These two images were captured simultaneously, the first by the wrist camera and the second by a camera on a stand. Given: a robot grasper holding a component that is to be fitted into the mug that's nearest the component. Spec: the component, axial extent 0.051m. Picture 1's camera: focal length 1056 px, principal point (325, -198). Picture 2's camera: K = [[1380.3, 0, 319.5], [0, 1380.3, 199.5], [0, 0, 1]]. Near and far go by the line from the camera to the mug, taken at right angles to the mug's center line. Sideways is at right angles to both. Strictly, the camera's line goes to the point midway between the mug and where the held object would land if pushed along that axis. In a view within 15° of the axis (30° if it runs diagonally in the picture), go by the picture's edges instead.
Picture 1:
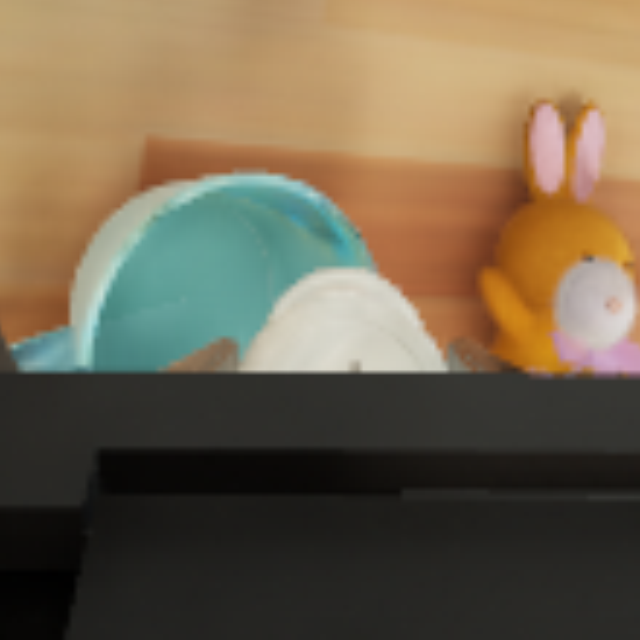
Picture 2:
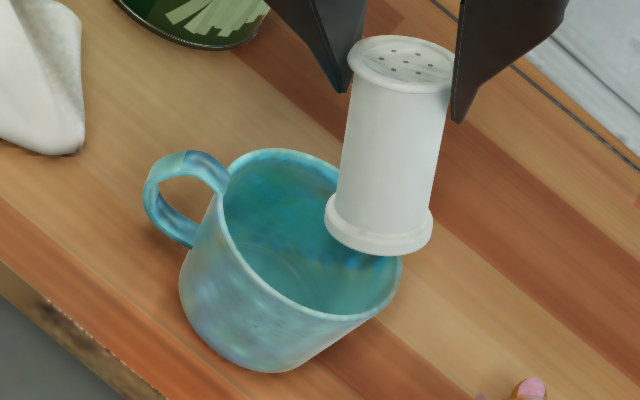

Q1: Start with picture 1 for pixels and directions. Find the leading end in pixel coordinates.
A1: (343, 359)
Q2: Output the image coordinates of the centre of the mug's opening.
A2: (243, 343)
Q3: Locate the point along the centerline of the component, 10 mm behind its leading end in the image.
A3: (343, 368)
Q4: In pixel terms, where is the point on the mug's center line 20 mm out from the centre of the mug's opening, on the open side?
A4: (285, 374)
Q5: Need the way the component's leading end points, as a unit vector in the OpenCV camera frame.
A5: [0.02, 0.34, 0.94]
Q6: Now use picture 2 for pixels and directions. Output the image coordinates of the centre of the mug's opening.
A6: (312, 230)
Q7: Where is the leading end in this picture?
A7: (377, 227)
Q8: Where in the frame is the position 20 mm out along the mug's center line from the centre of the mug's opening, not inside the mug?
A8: (348, 187)
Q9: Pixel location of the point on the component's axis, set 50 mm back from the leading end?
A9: (405, 63)
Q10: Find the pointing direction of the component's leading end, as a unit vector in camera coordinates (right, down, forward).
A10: [-0.12, 0.84, 0.52]
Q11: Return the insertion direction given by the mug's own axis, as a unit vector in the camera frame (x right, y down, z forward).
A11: [-0.49, 0.59, 0.65]
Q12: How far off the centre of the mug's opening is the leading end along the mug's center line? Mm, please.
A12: 14.8 mm
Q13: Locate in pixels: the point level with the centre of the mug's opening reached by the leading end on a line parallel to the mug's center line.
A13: (350, 257)
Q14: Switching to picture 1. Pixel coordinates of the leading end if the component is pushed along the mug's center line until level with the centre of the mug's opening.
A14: (308, 337)
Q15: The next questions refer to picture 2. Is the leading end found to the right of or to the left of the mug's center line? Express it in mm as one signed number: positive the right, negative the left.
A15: +12.9
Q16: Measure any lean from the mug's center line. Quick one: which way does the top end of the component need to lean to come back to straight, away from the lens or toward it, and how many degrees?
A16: Toward the lens, 4°
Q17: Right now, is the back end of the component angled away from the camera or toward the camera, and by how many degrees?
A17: Away from the camera, 4 degrees
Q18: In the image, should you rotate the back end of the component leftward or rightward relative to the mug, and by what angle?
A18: Rightward, 26°
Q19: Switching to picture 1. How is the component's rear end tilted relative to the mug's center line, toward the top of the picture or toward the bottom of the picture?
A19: Up
